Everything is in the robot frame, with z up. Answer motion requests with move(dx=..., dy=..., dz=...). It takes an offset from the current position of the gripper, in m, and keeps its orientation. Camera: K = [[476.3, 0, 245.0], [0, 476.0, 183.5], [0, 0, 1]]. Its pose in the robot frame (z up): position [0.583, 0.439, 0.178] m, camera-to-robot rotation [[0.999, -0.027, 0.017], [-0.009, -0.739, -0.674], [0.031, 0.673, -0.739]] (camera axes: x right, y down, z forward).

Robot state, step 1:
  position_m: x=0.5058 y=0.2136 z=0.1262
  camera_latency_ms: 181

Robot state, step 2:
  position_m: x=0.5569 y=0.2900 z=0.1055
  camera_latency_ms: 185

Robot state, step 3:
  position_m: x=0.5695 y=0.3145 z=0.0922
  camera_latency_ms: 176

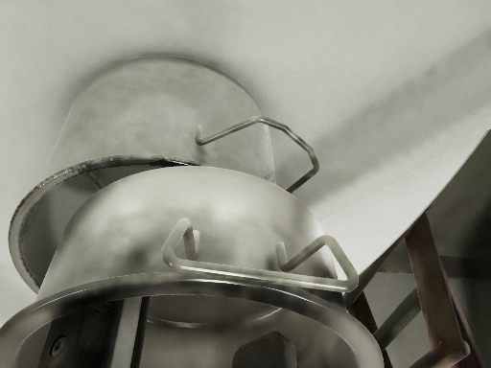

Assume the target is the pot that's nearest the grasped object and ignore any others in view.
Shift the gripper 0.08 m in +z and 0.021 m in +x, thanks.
move(dx=0.0210, dy=0.0000, dz=0.0800)
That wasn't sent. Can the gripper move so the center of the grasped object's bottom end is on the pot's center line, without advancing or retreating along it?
move(dx=-0.0154, dy=-0.0076, dz=0.0000)
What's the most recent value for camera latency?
176 ms
